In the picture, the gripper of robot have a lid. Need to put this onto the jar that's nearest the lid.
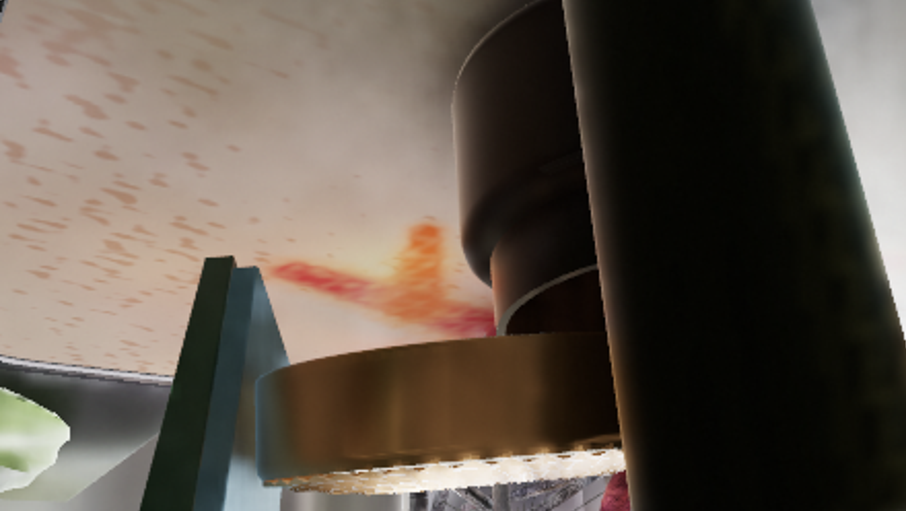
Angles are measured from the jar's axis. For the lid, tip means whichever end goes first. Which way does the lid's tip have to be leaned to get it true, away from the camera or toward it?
Away
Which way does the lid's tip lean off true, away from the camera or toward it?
Toward
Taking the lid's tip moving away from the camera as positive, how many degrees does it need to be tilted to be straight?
12°
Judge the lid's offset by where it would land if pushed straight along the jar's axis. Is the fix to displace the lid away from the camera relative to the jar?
Yes
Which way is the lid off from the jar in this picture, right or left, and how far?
Left, 24 mm
